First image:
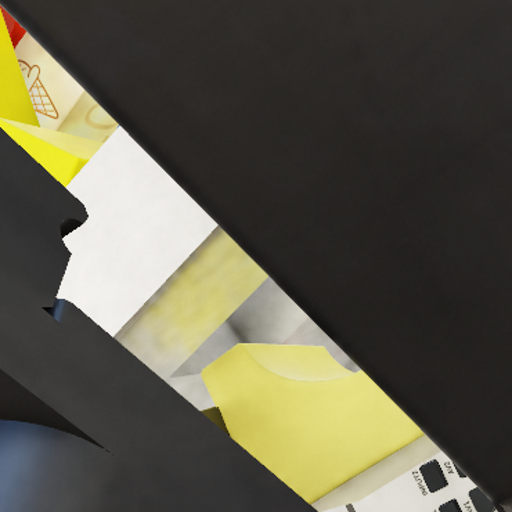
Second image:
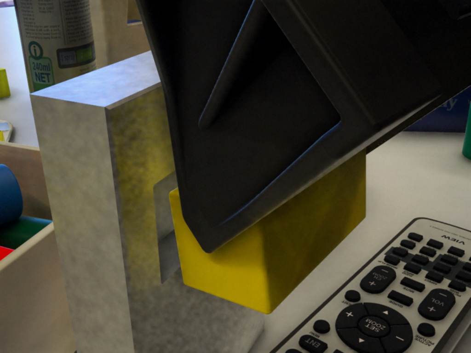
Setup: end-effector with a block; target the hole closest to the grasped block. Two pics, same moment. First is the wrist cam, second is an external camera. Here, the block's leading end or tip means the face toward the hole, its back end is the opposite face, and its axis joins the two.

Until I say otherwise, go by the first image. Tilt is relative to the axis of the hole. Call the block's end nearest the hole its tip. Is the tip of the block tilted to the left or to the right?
The tip is tilted to the right.
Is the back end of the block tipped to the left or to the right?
left
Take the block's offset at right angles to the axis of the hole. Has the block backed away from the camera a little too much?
Yes
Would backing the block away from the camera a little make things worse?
Yes
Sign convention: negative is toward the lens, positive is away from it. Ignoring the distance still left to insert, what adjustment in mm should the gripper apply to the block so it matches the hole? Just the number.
-0.7
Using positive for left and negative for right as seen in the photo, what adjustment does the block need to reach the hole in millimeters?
+2.2 mm
